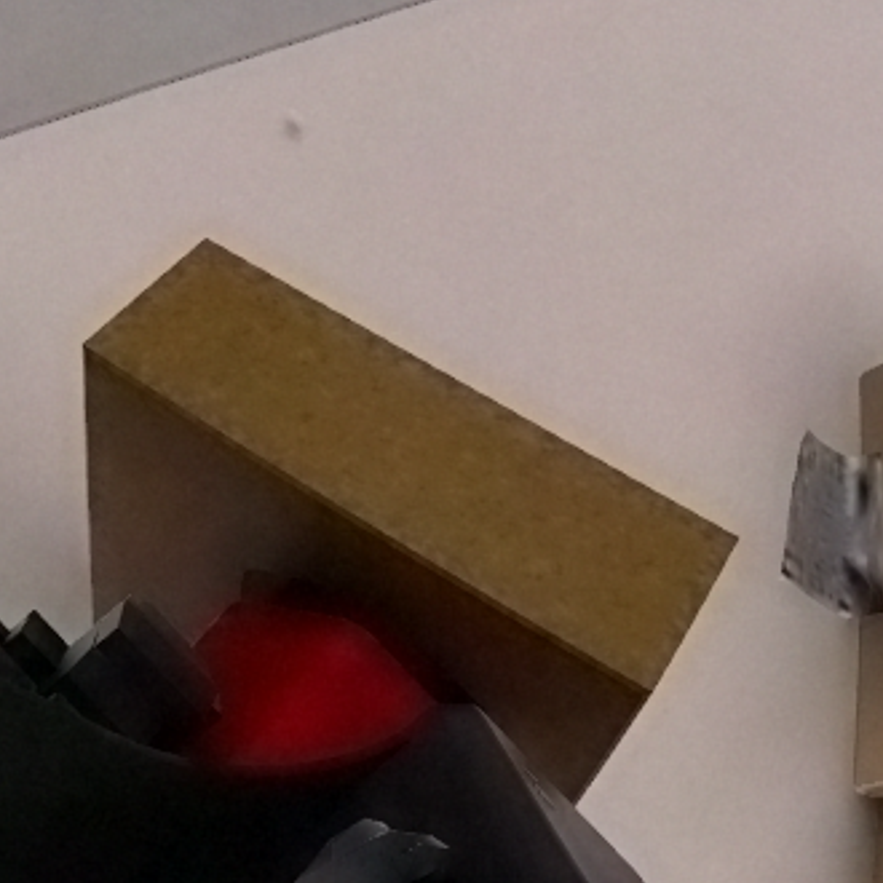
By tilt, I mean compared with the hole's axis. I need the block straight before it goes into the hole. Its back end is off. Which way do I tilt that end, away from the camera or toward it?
Away from the camera.
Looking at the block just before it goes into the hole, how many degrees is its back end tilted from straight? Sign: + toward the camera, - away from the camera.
+4.6°
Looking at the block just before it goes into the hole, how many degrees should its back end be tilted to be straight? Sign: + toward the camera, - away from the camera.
-4.6°
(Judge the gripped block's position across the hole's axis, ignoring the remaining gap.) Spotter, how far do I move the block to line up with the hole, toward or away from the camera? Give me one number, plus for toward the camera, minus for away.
-3.1 mm
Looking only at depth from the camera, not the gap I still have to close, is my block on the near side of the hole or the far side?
It's on the near side.
